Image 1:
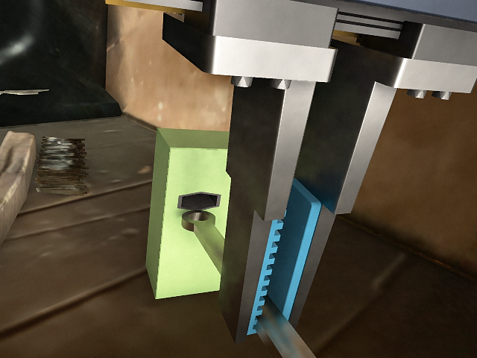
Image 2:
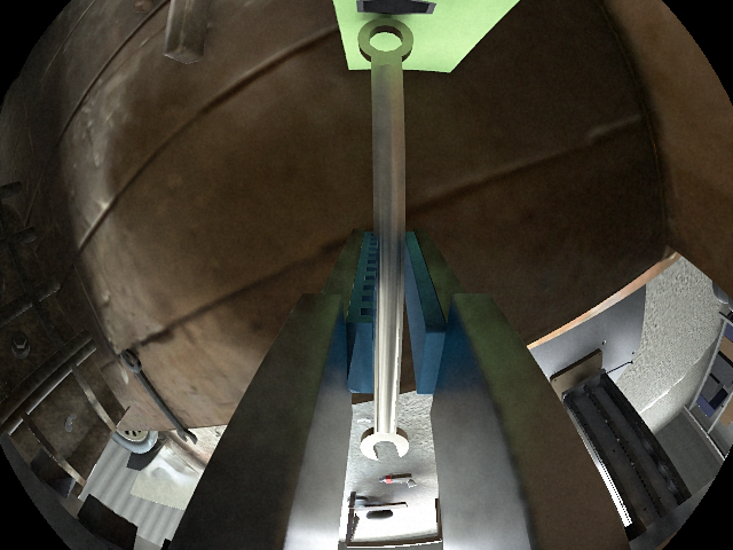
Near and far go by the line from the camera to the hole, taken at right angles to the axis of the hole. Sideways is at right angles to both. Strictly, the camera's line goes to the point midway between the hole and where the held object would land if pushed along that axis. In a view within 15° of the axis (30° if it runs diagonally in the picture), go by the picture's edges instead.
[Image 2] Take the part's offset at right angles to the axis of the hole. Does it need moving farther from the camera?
No.
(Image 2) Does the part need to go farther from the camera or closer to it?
Closer to the camera, by 5.7 mm.
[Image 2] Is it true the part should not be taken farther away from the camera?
Yes
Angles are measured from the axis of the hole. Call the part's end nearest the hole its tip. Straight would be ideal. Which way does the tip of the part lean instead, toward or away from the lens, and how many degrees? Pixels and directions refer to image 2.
Away from the lens, 6°
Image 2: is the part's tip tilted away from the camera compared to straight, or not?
yes
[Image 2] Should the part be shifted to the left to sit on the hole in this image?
No
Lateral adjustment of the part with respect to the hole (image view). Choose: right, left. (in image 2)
Right
